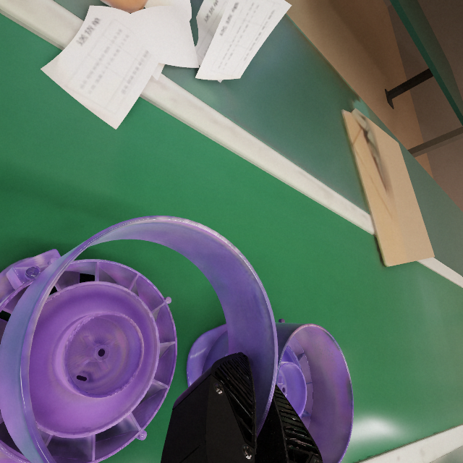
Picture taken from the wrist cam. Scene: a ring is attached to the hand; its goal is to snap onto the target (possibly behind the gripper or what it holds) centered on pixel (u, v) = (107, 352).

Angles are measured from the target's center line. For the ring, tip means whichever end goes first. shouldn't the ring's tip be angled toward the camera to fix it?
yes
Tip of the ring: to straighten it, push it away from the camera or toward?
Toward
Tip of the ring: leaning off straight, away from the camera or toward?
Away
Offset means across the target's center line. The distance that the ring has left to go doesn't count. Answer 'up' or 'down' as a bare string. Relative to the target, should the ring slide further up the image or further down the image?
down
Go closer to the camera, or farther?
Closer.
